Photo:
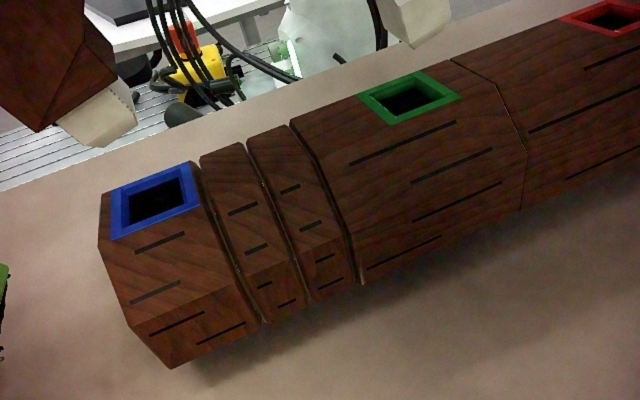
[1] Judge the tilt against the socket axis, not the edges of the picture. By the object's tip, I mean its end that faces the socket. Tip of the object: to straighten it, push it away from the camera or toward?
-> Toward
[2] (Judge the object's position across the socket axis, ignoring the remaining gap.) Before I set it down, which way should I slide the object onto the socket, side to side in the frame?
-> Left
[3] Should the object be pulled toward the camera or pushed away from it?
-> pulled
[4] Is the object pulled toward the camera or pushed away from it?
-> pushed
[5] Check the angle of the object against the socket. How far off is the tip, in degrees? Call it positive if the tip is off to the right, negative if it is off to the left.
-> +10°
